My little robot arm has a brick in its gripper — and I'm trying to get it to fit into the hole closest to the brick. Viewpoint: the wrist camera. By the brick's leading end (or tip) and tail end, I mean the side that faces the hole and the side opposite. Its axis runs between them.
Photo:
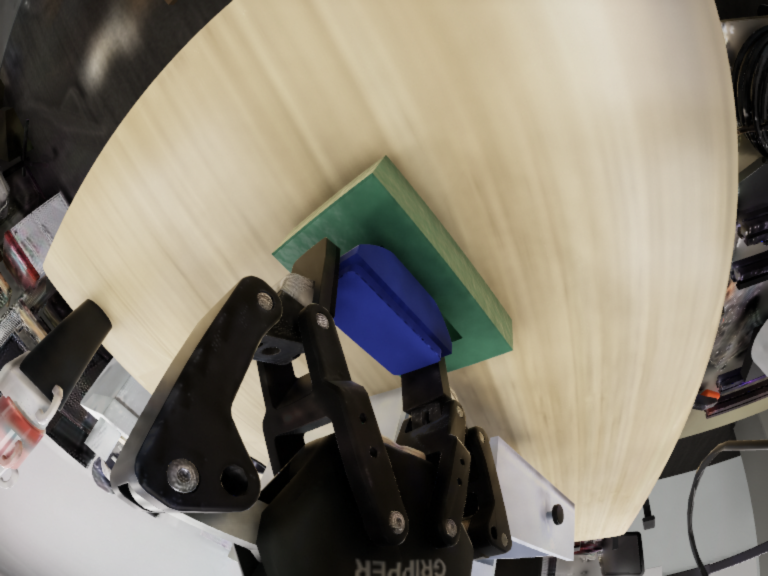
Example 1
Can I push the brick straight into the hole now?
No. Tilt the brick's tail end 5.1° left, pivoting on its leading end. Twist it 2.0° counterclockwise, as seen from its tail end. Move the brick 8.3 mm right and 11.6 mm farther from the camera. Then push it straight in.
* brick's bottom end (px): [386, 292]
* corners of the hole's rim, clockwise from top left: [331, 276], [381, 245], [463, 338], [412, 356]
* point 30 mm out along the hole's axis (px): [385, 354]
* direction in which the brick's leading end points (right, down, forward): [0.15, -0.65, 0.74]
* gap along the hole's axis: 4.8 mm
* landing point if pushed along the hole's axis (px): [388, 285]
